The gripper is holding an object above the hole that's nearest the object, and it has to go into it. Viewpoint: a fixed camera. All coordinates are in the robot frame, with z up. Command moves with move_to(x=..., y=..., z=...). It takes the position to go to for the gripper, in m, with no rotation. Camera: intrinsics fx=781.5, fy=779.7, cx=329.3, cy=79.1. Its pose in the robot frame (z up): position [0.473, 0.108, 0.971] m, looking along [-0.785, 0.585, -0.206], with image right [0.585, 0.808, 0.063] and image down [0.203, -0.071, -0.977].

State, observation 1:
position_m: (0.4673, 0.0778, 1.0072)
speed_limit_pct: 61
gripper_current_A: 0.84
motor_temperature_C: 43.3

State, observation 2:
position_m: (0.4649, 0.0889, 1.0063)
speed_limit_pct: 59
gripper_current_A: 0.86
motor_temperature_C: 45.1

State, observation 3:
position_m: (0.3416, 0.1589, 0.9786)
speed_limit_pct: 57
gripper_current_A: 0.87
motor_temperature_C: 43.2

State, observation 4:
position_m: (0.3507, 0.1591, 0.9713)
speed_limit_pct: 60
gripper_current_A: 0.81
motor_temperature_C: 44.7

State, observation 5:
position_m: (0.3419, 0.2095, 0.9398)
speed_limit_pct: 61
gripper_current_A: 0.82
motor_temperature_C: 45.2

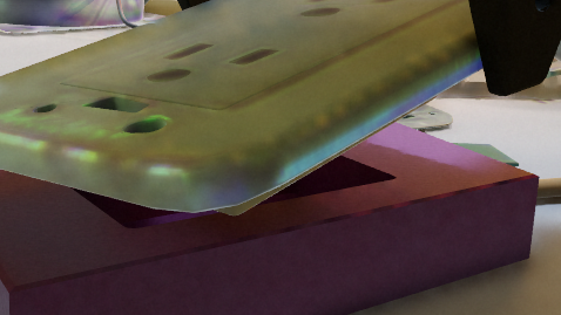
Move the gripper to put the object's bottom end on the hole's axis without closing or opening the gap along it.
move_to(x=0.3316, y=0.2015, z=0.9398)
